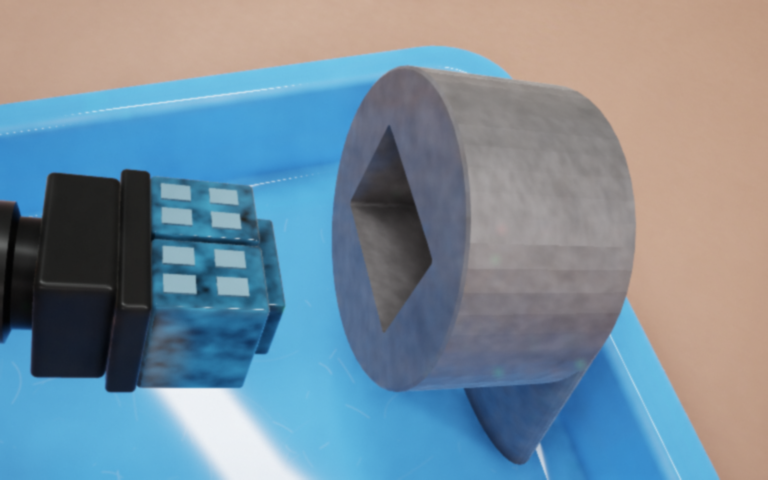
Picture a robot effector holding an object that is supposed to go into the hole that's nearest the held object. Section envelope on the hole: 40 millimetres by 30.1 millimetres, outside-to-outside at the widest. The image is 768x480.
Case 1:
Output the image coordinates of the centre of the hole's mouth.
(386, 228)
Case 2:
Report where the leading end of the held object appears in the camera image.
(270, 286)
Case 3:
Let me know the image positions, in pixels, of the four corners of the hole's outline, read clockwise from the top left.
(389, 122), (433, 261), (383, 334), (349, 202)
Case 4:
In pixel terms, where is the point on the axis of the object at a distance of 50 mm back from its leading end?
(8, 271)
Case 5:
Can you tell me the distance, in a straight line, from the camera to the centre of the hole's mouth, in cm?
18.2 cm
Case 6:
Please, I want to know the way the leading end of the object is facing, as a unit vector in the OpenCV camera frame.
[0.92, 0.08, 0.37]
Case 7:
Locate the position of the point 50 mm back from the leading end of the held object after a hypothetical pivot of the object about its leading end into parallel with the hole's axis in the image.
(6, 285)
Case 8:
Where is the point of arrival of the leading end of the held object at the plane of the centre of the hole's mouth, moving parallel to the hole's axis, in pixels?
(399, 286)
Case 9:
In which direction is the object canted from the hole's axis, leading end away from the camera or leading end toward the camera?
toward
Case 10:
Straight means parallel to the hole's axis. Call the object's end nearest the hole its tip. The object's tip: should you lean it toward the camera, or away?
away
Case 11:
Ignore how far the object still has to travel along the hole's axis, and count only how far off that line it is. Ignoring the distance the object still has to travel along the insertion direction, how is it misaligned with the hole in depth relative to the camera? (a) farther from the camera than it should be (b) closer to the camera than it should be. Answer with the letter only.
b
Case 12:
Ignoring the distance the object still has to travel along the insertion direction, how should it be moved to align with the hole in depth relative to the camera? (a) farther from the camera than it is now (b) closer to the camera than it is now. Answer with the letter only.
a
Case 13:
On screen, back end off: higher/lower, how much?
Higher, 3°
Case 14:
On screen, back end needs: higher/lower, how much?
Lower, 3°
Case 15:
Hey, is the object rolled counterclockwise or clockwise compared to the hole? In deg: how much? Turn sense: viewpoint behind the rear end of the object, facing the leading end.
counterclockwise, 7°
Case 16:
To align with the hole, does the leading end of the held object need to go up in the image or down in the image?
up
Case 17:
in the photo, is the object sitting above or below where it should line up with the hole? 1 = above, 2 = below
2
